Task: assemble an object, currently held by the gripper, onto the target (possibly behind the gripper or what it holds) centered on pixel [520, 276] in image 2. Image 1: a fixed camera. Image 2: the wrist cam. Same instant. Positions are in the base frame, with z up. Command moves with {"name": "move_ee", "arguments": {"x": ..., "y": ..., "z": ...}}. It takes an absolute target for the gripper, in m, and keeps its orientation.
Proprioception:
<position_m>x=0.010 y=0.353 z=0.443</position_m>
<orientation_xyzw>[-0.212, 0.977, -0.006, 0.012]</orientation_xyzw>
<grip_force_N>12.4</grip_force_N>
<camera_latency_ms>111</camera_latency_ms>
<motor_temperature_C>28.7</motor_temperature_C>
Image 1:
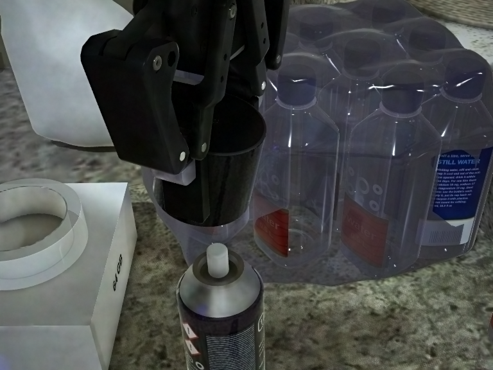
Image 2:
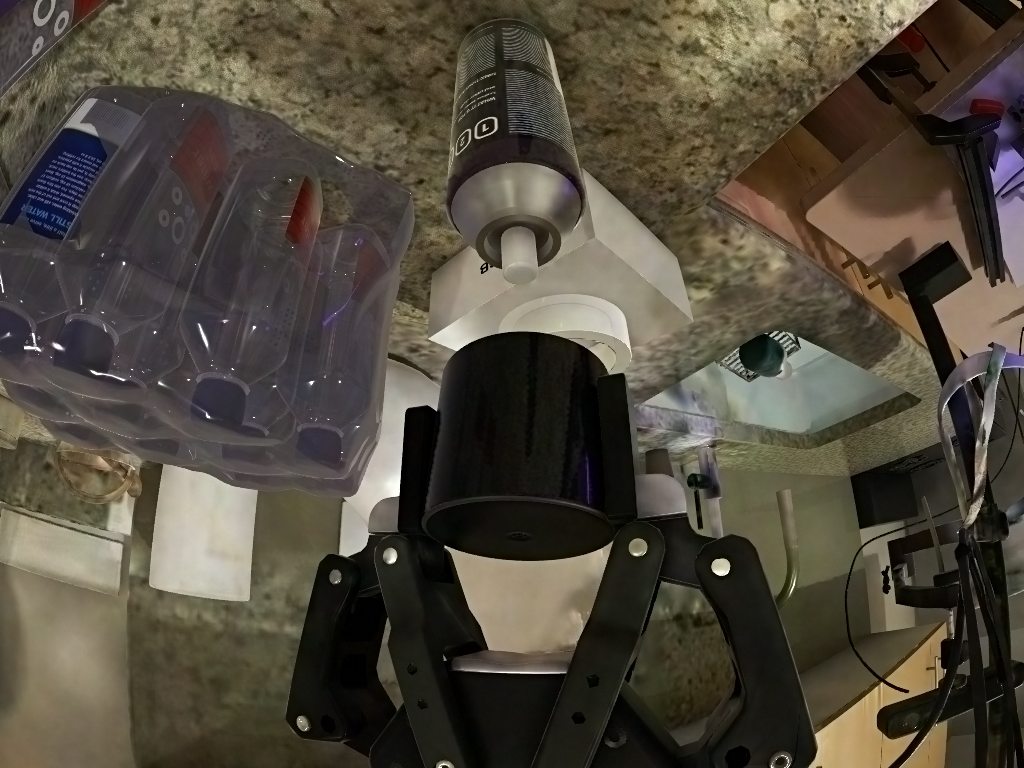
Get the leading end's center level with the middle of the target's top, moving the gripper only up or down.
{"name": "move_ee", "arguments": {"x": 0.010, "y": 0.353, "z": 0.406}}
